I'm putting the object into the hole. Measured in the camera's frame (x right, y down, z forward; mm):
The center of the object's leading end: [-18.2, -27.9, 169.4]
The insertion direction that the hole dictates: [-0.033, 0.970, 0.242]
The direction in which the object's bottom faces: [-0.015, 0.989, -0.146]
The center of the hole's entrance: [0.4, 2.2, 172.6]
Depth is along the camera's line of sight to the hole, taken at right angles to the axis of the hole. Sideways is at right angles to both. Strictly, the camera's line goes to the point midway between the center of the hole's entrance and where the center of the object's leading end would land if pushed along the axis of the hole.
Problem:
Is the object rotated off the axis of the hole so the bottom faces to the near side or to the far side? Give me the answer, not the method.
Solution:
near side
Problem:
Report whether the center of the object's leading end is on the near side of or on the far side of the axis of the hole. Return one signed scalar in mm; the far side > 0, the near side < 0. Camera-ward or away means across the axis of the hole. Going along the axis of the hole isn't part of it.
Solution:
5.1
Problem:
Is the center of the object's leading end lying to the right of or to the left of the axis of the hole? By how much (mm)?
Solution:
19.4 mm left
